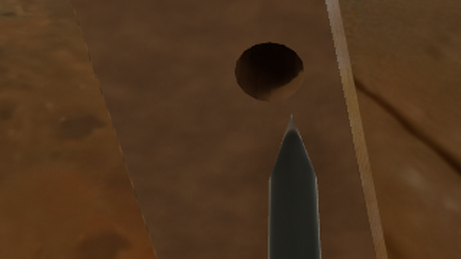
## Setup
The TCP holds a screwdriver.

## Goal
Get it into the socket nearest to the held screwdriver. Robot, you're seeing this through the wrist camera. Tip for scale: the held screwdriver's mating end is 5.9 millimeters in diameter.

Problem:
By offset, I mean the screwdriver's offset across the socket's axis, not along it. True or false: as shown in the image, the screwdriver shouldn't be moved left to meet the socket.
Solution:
False
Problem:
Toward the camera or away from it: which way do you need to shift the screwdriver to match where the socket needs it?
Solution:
Away
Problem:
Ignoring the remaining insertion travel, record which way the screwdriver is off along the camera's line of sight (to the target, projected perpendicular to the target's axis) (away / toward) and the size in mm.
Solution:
Toward, 1.8 mm
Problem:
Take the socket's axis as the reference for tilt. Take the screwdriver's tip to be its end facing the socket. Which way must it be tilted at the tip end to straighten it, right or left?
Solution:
right
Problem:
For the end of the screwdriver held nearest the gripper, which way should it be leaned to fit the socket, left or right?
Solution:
left
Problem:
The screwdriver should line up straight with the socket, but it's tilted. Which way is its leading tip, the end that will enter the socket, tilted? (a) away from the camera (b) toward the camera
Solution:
b
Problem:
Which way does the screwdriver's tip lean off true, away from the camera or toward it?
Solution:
Toward
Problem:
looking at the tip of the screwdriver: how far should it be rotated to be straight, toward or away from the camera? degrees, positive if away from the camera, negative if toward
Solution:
+8°
